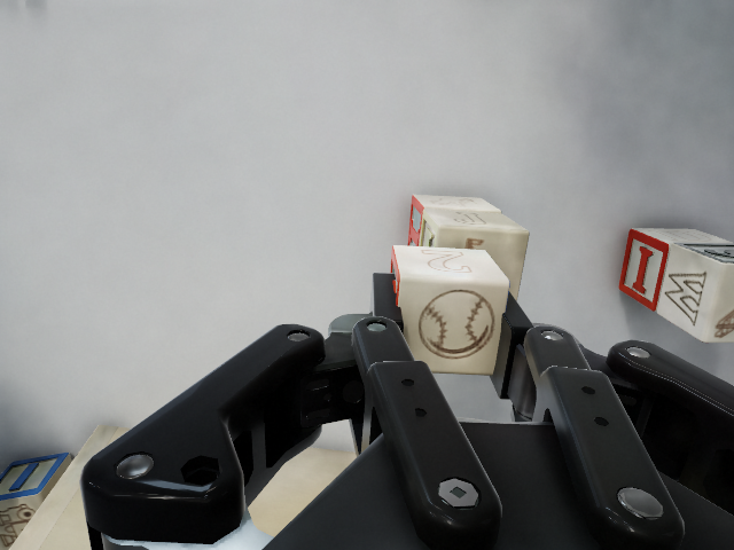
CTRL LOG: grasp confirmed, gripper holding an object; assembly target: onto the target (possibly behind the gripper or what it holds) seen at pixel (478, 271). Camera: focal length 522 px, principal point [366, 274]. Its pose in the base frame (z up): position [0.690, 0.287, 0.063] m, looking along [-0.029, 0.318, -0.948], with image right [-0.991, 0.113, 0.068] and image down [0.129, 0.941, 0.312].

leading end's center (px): [434, 289]
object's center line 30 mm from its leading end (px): [449, 328]
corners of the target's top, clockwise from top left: [438, 224], [531, 231], [515, 315], [427, 310]
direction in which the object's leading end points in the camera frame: [-0.02, -0.34, 0.94]
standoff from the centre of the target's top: 2.5 mm
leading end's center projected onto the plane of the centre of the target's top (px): [432, 286]

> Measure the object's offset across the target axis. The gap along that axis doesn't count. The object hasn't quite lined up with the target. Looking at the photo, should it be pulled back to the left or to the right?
It should be pulled back to the right.

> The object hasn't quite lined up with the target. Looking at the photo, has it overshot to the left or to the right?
It has overshot to the left.

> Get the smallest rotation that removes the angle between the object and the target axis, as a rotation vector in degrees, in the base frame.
[1, -3, 0]

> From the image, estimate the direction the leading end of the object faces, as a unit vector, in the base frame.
[-0.05, -0.02, -1.00]

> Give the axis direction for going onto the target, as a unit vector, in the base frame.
[0.00, 0.00, -1.00]

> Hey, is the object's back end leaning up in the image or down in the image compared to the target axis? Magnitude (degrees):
down, 1 degree

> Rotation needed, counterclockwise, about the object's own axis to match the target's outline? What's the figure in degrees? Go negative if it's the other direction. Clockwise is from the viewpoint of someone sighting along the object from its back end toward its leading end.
-1

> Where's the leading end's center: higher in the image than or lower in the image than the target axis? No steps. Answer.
lower
